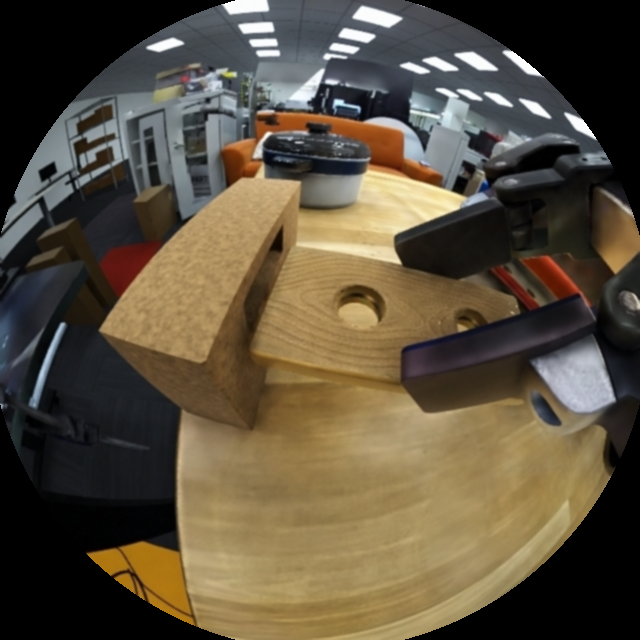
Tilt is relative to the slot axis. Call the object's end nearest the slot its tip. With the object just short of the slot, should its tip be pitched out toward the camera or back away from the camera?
Out toward the camera
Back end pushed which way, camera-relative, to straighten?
Away from the camera.
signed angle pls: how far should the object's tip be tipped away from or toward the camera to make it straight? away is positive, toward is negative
-7.1°
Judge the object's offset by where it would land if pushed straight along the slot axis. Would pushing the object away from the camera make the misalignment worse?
No
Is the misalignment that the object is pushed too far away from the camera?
No
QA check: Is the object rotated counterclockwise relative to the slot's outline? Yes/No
Yes
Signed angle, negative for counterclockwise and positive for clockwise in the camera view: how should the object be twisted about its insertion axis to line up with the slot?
8.9°
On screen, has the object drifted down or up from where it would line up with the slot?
Down
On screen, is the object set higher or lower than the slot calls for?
lower
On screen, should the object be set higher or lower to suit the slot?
higher
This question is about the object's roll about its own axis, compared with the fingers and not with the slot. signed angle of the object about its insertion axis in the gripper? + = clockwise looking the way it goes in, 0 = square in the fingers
-8.7°
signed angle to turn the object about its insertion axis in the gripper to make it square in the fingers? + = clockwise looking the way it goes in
+8.7°
